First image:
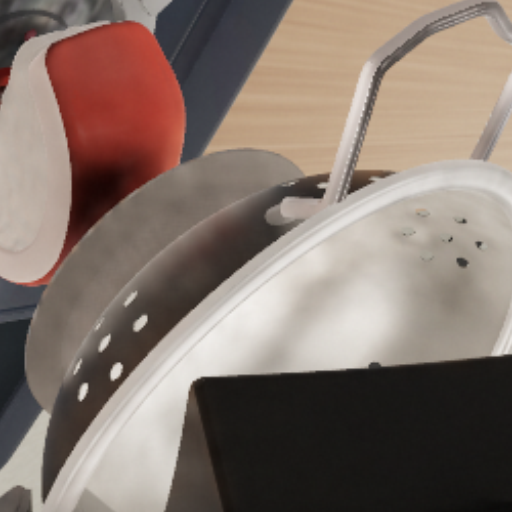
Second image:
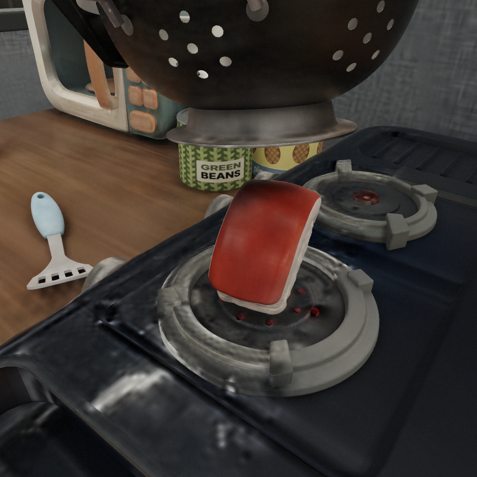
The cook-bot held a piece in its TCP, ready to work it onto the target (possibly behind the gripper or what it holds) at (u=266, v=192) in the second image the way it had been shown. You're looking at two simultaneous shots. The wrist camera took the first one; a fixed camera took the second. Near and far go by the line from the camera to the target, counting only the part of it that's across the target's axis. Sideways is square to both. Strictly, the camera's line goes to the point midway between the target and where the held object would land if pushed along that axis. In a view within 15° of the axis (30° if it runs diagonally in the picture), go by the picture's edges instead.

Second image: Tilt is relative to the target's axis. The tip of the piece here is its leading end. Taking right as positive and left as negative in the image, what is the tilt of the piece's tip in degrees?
5°

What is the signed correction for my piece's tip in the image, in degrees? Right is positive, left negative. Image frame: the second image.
-5°

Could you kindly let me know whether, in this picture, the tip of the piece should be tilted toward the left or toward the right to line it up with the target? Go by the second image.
The tip should be tilted toward the left.

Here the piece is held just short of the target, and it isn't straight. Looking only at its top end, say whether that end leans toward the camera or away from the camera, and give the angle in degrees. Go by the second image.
Away from the camera, 10°

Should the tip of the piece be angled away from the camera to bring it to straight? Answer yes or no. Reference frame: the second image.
yes

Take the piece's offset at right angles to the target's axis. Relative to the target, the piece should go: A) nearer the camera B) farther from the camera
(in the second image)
A

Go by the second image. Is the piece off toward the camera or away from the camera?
away from the camera

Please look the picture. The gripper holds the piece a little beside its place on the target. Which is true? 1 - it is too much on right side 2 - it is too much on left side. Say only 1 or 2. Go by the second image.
2

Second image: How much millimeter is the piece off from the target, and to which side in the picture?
3.3 mm to the left

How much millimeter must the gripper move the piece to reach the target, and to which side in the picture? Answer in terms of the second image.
3.3 mm to the right
